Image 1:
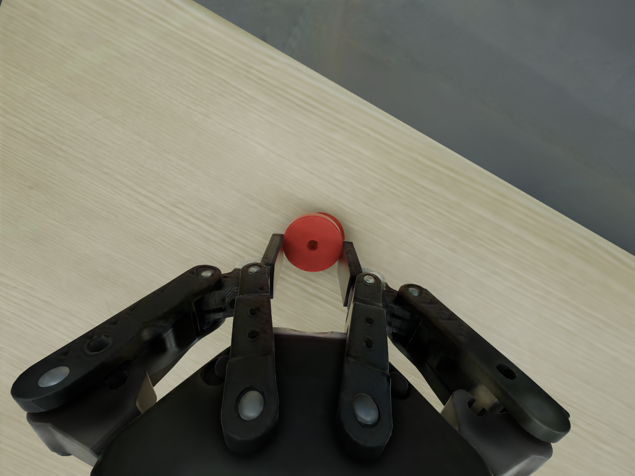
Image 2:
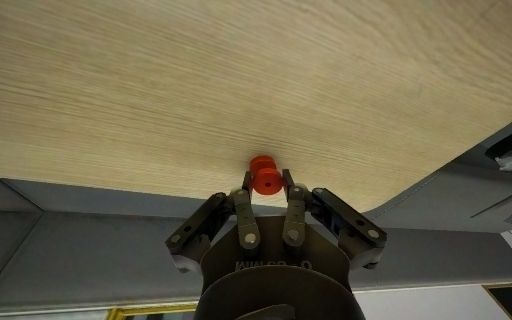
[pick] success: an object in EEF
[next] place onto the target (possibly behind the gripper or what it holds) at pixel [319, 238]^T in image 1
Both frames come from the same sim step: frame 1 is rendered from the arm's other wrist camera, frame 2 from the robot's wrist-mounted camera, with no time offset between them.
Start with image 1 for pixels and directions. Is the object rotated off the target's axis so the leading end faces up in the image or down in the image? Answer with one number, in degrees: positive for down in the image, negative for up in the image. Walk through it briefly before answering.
Leading end at (313, 240)
10 mm back along its center line: (312, 245)
If it were straight, that would be at (312, 242)
The difference has a component of 3.3 px down in the image
At about 1.65 px/mm, that's 3.3 / 1.65 = 2.0 mm
Its rear end leans asin(2.0 / 10) = 12° that way, so its leading end points up in the image
Final answer: -12

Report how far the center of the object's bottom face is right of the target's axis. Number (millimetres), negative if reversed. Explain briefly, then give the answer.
Leading end at (313, 240), target at (319, 238)
Gap along the axis ≈ 15.8 mm
Pushed straight on, it lands at (314, 237)
Its miss has a component of 5.0 px left
Scale that way ≈ 1.41 px/mm
Offset = 5.0 / 1.41 = 3.5 mm
Final answer: -3.5
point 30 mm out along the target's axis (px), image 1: (317, 244)
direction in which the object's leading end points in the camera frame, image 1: [0.00, -0.31, 0.95]
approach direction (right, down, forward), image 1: [0.04, -0.12, 0.99]
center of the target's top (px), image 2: (263, 170)
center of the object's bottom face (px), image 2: (267, 179)
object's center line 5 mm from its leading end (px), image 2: (267, 182)
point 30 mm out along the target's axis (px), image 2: (265, 189)
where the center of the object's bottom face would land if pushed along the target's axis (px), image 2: (265, 170)

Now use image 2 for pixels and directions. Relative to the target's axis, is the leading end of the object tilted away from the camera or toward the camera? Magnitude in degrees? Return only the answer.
away, 11°

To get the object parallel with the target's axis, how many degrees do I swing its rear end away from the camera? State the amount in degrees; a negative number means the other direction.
11
